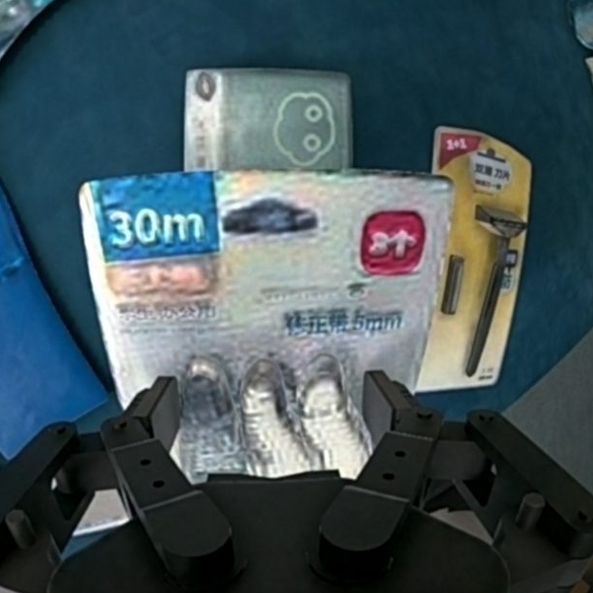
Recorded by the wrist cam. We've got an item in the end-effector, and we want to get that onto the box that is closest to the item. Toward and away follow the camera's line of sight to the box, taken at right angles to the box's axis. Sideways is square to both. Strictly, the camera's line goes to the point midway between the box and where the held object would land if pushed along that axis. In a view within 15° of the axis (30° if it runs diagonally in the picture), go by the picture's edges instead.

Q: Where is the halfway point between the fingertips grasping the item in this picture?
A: (271, 395)
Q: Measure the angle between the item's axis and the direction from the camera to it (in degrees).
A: 37
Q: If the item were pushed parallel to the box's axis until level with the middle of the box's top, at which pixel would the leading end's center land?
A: (261, 367)
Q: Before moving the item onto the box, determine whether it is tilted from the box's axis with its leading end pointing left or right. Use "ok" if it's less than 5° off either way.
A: Right
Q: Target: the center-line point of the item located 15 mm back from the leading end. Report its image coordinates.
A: (273, 419)
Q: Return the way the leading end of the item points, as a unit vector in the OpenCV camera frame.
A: [-0.06, -0.39, 0.92]
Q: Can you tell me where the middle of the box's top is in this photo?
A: (271, 366)
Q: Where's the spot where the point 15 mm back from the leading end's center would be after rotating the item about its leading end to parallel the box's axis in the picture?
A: (279, 414)
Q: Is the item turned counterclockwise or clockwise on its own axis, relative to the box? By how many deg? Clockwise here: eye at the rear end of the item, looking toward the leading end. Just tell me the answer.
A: 1° counterclockwise
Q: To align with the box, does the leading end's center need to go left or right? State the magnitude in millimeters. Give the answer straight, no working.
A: 5 mm right
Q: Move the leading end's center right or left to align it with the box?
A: Right
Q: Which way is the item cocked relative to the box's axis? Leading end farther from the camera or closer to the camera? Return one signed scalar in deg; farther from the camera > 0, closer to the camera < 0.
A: -5
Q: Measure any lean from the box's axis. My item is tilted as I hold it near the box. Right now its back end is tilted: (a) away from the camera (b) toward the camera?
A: a
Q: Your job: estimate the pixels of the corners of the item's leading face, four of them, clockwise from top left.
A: (79, 181), (452, 175), (389, 507), (159, 516)
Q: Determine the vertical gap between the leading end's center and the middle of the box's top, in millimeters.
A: 28
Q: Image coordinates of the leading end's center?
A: (272, 395)
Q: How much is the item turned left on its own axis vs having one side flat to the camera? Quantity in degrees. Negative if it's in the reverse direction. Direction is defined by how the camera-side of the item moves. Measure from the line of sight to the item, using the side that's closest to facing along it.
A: -1
